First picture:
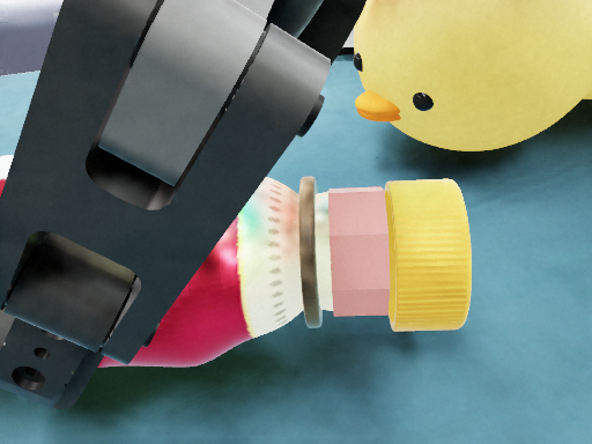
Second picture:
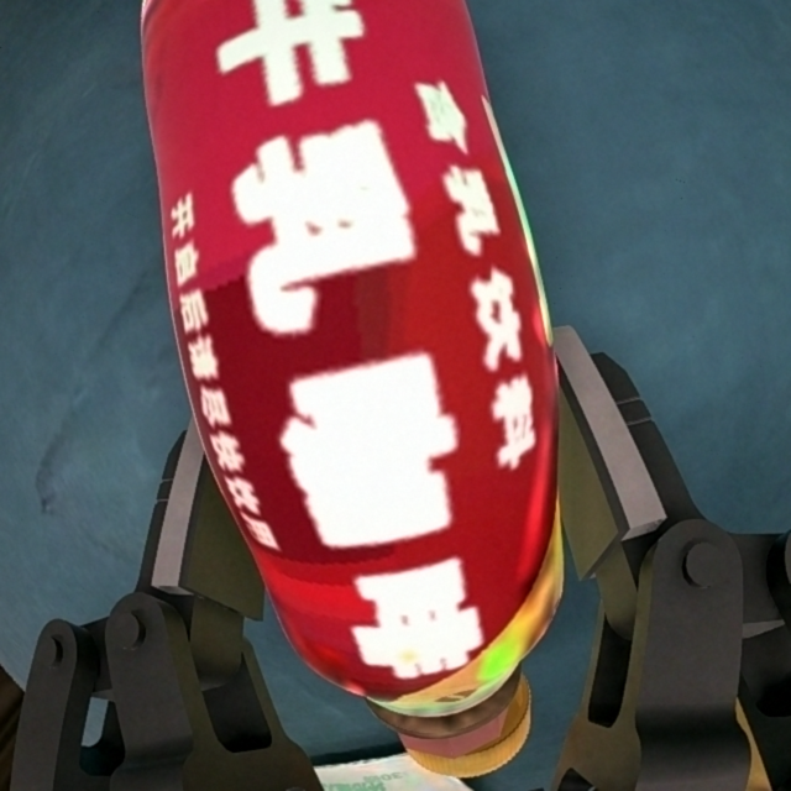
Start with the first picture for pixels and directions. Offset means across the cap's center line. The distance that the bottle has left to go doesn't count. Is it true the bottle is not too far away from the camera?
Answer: Yes
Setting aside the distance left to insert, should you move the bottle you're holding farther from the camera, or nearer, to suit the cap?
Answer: Farther
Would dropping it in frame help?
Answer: Yes
